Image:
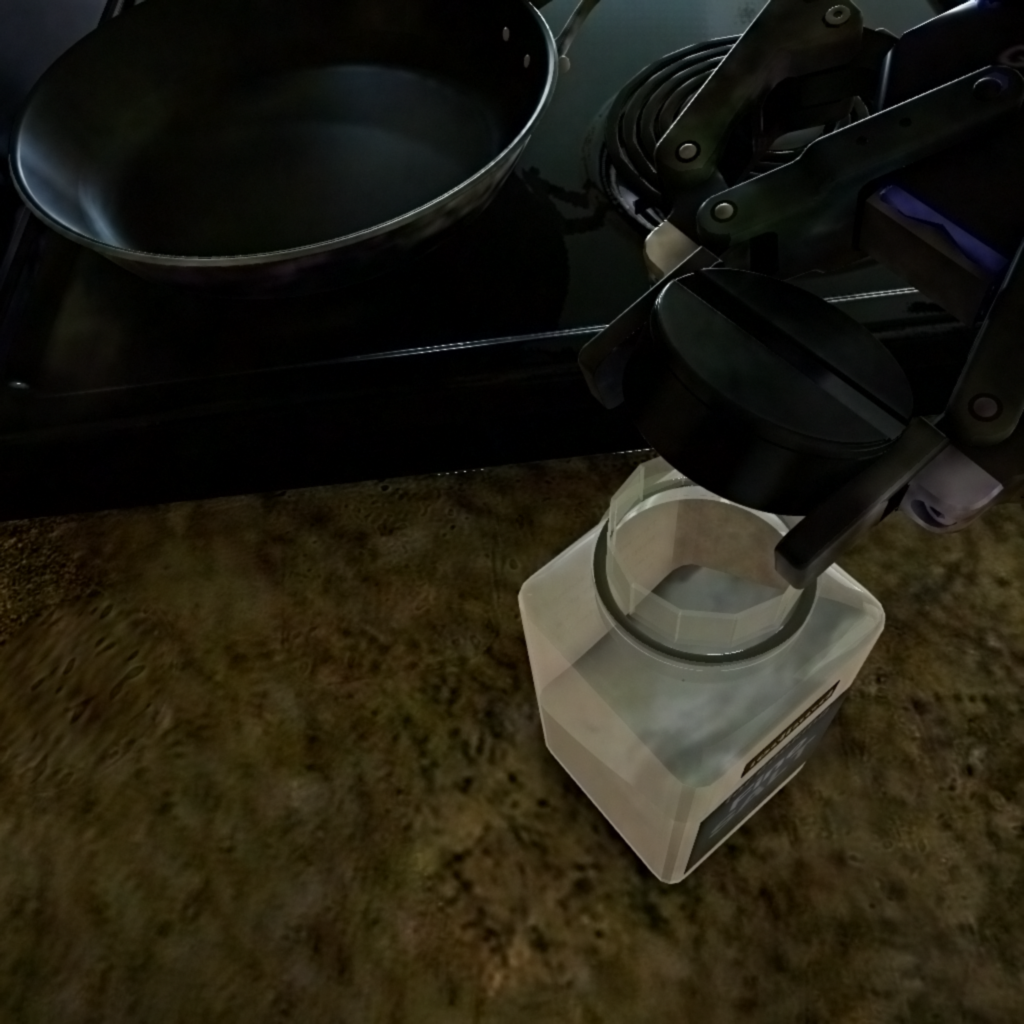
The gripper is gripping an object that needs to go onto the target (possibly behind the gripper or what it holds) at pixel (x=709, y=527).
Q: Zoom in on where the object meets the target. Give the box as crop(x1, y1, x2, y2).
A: crop(450, 180, 970, 700)
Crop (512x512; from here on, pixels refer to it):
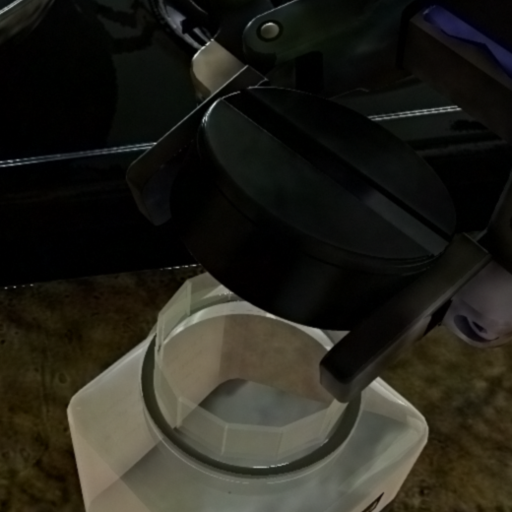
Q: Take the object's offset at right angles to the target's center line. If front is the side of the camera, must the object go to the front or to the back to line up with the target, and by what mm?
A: To the front, 10 mm.
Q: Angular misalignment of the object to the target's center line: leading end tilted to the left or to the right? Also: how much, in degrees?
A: 18 degrees left
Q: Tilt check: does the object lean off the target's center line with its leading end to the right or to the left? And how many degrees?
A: 18 degrees left
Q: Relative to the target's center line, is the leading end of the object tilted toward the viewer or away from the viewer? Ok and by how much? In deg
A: 14 degrees toward
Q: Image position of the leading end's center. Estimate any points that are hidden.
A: (288, 235)
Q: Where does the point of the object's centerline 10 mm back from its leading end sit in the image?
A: (310, 200)
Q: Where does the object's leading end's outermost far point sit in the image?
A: (291, 167)
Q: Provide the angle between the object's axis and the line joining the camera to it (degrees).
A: 57
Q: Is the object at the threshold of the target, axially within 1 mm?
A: No
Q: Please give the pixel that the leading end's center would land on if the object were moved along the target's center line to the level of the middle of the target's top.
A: (273, 309)
